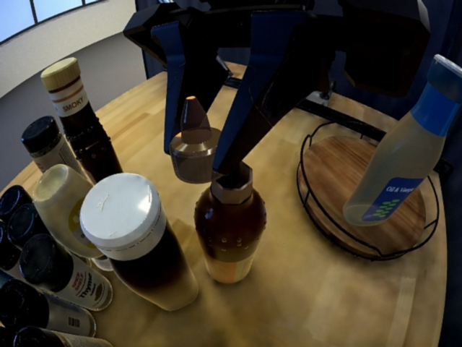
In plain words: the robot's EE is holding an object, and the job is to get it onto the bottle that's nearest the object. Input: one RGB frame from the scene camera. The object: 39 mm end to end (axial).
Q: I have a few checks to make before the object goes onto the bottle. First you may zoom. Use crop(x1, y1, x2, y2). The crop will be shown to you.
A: crop(110, 50, 300, 240)
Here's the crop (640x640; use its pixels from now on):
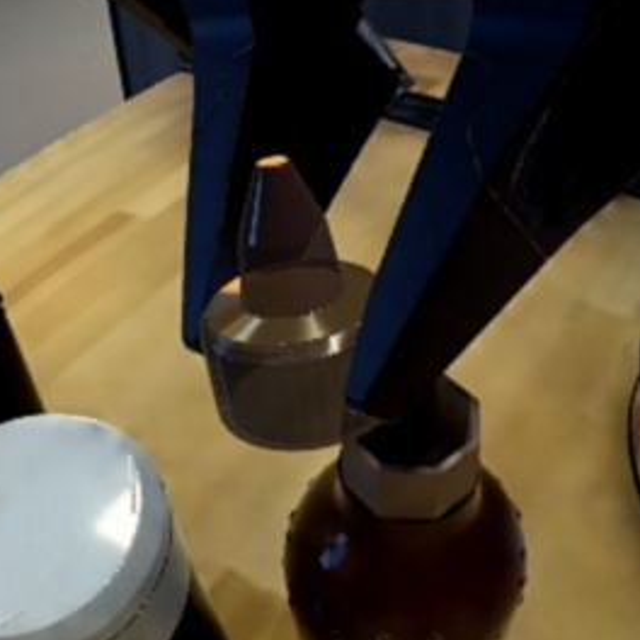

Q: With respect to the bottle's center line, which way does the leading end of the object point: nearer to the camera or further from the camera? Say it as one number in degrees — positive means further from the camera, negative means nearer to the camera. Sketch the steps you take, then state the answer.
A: Leading end at [310, 392]
30 mm back along its center line: [281, 219]
If it were straight, that would be at [295, 238]
The difference has a component of 24.2 px further from the camera
At about 4.09 px/mm, that's 24.2 / 4.09 = 5.9 mm
Its back end leans asin(5.9 / 30) = 11° that way, so its leading end points nearer to the camera
=> -11

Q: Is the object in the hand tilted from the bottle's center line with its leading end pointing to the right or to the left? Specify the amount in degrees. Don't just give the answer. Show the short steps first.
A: Leading end at [310, 392]
30 mm back along its center line: [281, 219]
If it were straight, that would be at [295, 238]
The difference has a component of 17.2 px to the left
At about 7.21 px/mm, that's 17.2 / 7.21 = 2.4 mm
Its back end leans asin(2.4 / 30) = 5° that way, so its leading end points to the right
=> 5 deg right

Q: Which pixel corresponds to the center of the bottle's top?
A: [411, 418]

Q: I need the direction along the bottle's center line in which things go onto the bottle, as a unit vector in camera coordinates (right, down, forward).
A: [-0.02, 0.66, 0.75]

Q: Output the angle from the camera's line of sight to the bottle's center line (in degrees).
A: 41

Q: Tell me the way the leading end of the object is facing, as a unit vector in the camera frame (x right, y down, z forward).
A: [0.07, 0.79, 0.61]

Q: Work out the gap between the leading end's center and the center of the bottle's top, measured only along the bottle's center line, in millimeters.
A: 7.3

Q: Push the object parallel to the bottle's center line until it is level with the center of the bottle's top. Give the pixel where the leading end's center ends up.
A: [313, 422]
